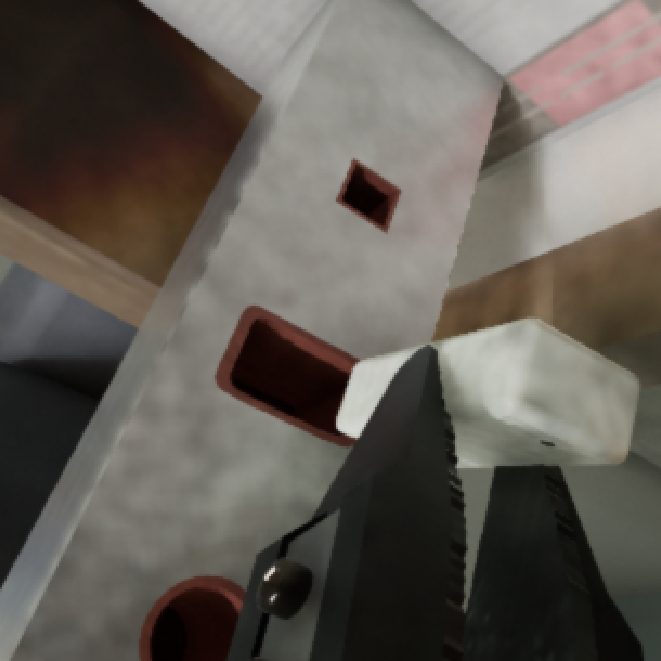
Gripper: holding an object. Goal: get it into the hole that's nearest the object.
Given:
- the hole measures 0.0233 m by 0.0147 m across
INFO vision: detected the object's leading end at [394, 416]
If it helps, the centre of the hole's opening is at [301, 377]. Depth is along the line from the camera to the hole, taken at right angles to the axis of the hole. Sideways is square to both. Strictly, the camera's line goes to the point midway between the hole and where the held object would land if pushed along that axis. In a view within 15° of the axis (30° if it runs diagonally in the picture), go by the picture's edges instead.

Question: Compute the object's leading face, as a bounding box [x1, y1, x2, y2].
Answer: [329, 358, 452, 470]

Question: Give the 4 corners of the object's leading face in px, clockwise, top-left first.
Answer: [353, 358], [452, 403], [433, 470], [329, 429]

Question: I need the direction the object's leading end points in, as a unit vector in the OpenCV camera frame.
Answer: [-0.62, 0.16, 0.77]

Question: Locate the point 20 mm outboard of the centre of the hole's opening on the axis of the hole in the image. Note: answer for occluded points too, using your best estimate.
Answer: [357, 342]

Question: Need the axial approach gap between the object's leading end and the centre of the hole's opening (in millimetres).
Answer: 10 mm

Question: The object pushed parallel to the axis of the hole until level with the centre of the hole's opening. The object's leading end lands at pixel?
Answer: [366, 428]

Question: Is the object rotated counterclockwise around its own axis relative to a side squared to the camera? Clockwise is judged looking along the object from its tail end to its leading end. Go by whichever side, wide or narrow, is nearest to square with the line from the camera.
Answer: no

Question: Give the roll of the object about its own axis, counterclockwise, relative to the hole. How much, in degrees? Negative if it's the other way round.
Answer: 4.3

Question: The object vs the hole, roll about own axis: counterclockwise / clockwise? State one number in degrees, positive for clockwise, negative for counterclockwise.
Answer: -4.3

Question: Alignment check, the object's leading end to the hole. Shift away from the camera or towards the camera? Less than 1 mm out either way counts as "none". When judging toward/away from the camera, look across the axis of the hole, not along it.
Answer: towards

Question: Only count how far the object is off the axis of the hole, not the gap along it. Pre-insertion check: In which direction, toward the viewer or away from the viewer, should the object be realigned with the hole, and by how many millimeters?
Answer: Toward the viewer, 7 mm

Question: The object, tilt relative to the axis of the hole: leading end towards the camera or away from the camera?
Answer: away

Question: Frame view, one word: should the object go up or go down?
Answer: up

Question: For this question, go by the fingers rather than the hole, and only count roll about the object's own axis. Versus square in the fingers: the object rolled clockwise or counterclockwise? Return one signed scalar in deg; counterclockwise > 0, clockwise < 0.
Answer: 9.7

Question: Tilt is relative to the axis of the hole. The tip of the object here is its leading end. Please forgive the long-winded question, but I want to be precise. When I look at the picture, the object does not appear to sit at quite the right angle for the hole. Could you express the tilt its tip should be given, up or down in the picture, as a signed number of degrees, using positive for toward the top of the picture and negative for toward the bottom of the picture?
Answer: -8.1°

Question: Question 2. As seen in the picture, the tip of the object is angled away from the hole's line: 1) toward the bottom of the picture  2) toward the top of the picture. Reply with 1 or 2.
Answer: 2

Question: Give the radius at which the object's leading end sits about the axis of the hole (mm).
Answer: 15 mm
